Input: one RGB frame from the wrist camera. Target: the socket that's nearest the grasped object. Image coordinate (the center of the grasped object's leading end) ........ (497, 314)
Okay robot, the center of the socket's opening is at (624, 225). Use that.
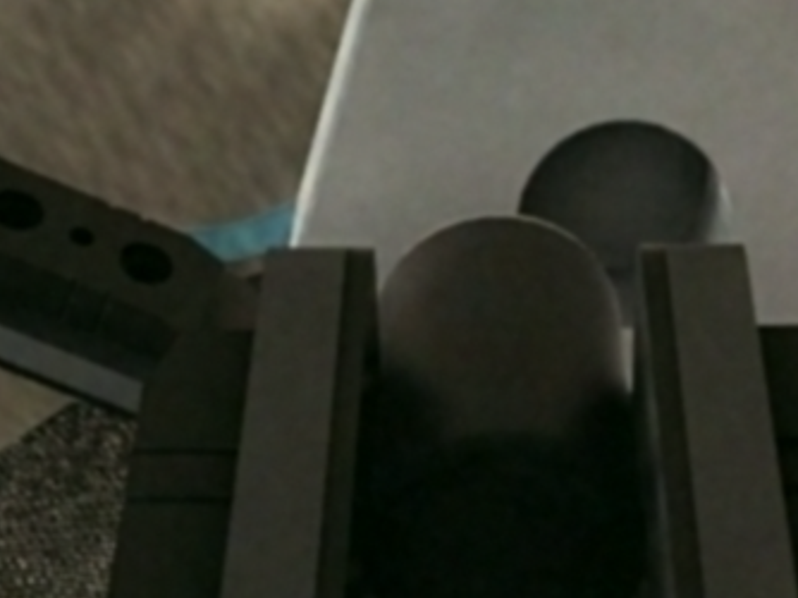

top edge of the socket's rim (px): (624, 119)
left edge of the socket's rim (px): (515, 226)
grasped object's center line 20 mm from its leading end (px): (503, 465)
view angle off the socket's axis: 16°
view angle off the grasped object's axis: 29°
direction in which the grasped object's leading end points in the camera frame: [-0.05, -0.41, 0.91]
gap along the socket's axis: 35 mm
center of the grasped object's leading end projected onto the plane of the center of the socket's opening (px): (485, 192)
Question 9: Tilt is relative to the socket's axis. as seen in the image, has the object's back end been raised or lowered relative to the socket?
it's been lowered.
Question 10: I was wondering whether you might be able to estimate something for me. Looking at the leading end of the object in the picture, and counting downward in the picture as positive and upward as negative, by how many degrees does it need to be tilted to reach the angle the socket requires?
+13°
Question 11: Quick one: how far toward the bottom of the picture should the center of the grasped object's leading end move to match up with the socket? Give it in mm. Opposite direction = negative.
3
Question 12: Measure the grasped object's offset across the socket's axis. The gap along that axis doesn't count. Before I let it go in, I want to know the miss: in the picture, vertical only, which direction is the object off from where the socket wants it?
Up
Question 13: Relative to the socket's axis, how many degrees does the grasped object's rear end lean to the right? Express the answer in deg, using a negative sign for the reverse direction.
0
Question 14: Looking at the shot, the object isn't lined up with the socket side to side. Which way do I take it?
Right
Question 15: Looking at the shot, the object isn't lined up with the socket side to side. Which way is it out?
Left
